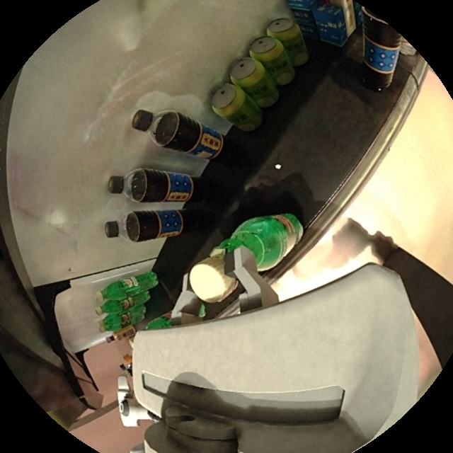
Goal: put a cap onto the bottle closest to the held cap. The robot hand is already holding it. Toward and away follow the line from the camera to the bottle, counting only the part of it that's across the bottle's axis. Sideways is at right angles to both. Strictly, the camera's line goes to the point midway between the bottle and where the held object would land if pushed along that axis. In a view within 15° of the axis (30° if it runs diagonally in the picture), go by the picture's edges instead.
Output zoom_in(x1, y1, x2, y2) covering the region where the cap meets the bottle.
zoom_in(190, 220, 290, 320)
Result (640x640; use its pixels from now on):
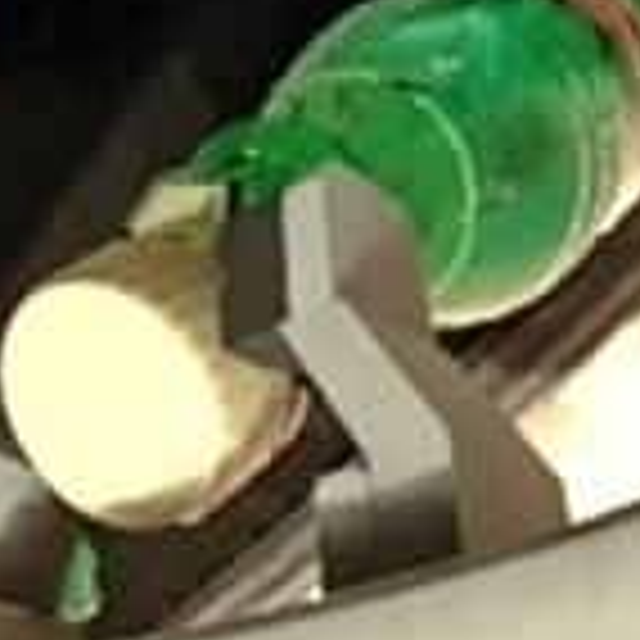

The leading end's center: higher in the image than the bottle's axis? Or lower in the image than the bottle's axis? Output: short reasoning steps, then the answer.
Leading end at (194, 350), bottle at (202, 269)
Gap along the axis ≈ 8.7 mm
Pushed straight on, it lands at (234, 328)
Its miss has a component of 67.1 px toward the bottom of the picture
Scale that way ≈ 8.06 px/mm
Offset = 67.1 / 8.06 = 8.3 mm
Answer: lower

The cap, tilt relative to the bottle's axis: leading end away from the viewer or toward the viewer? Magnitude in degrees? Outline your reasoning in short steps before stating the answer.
Leading end at (194, 350)
10 mm back along its center line: (147, 381)
If it were straight, that would be at (143, 378)
The difference has a component of 1.8 px toward the viewer
At about 6.52 px/mm, that's 1.8 / 6.52 = 0.3 mm
Its tail end leans asin(0.3 / 10) = 2° that way, so its leading end points away from the viewer
Answer: away, 2°

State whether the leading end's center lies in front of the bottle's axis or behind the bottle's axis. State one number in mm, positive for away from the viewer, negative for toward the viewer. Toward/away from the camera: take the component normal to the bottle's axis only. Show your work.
Leading end at (194, 350), bottle at (202, 269)
Gap along the axis ≈ 8.7 mm
Pushed straight on, it lands at (234, 328)
Its miss has a component of 1.6 px toward the viewer
Scale that way ≈ 6.32 px/mm
Offset = 1.6 / 6.32 = 0.3 mm
Answer: -0.3
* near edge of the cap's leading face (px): (291, 303)
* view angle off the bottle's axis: 38°
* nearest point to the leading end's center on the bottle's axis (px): (161, 288)
